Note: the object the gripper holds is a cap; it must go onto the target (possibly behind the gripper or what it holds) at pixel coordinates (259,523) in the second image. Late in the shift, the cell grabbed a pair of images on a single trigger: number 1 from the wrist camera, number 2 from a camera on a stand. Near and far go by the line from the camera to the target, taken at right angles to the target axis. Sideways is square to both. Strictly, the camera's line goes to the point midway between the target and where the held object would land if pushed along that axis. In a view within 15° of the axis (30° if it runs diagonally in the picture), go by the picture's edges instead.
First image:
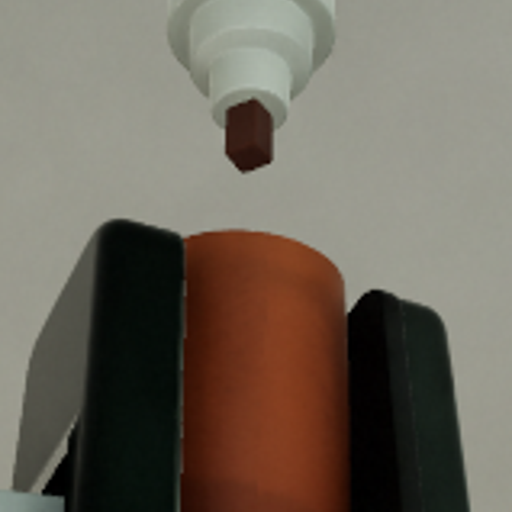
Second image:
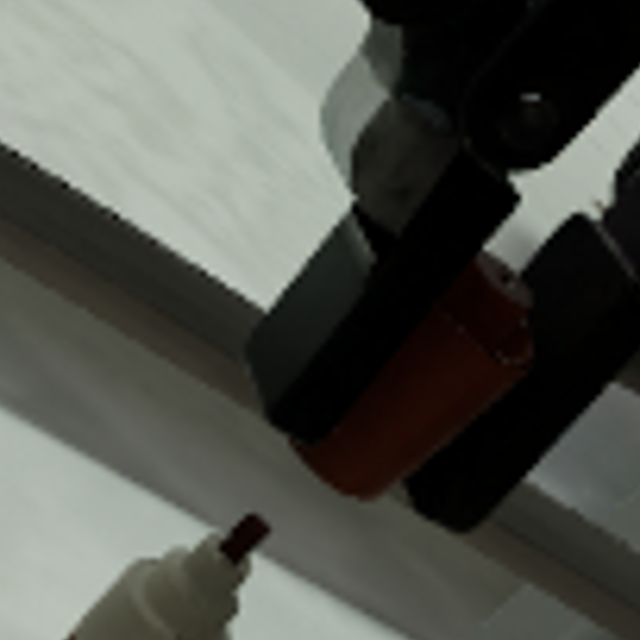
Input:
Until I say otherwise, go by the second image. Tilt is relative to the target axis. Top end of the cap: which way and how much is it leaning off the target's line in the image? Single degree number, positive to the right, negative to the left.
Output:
2°
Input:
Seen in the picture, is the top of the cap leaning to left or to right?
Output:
right
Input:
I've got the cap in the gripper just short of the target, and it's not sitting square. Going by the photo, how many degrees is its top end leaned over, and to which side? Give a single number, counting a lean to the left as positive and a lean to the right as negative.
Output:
-2°
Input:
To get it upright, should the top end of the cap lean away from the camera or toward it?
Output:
away
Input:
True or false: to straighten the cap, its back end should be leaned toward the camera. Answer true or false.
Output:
false
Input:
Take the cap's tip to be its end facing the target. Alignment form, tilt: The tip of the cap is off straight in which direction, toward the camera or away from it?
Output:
The tip is off straight by 5° away from the camera.
